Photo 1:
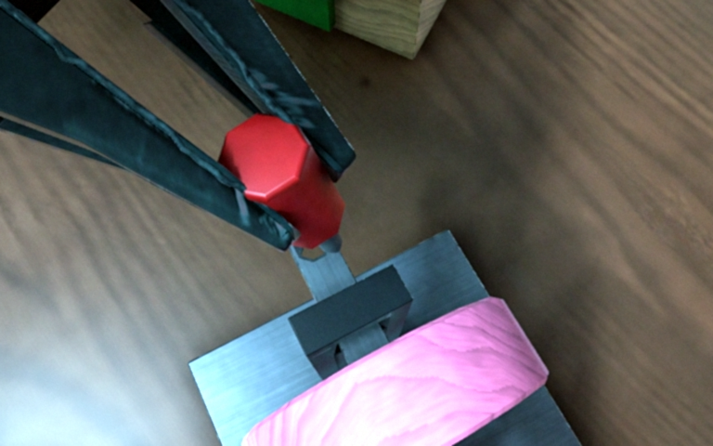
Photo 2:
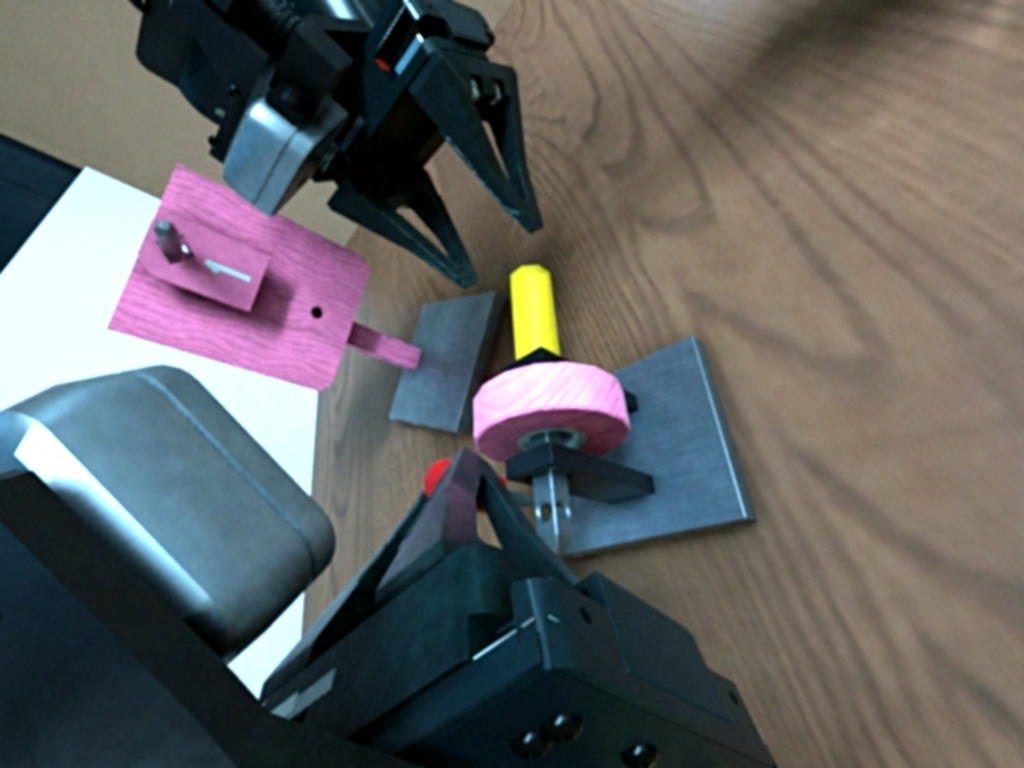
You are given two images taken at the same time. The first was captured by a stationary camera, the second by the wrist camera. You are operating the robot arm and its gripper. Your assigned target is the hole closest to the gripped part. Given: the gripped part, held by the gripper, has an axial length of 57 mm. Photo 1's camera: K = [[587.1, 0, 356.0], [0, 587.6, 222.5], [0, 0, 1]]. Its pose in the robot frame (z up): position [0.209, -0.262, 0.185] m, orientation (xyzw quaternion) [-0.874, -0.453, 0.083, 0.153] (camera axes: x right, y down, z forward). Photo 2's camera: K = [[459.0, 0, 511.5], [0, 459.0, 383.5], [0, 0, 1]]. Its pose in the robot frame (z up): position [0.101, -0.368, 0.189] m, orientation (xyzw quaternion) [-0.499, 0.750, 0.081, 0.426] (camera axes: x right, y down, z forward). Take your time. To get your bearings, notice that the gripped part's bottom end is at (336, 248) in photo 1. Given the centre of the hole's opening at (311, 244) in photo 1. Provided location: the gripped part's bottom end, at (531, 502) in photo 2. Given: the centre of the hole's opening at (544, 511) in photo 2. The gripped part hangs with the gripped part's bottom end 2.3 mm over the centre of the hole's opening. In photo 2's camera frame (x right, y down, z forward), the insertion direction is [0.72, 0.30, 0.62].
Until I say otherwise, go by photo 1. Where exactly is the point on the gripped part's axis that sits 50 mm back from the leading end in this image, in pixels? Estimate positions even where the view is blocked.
(274, 170)
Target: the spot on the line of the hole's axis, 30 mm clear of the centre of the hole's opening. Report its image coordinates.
(300, 199)
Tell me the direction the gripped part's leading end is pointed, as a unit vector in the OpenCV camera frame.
[0.18, 0.31, 0.93]
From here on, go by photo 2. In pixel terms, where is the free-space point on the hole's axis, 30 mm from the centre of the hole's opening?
(491, 501)
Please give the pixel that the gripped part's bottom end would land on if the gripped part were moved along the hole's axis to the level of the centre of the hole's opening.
(535, 503)
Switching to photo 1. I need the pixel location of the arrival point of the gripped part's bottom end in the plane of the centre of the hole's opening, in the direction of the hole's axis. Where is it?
(336, 251)
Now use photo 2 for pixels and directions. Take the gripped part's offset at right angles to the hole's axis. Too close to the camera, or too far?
Too far.
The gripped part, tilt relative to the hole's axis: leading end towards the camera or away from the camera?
away
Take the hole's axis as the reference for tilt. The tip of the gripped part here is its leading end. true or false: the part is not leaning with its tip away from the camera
false
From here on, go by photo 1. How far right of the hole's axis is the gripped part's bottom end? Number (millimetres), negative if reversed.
5.8
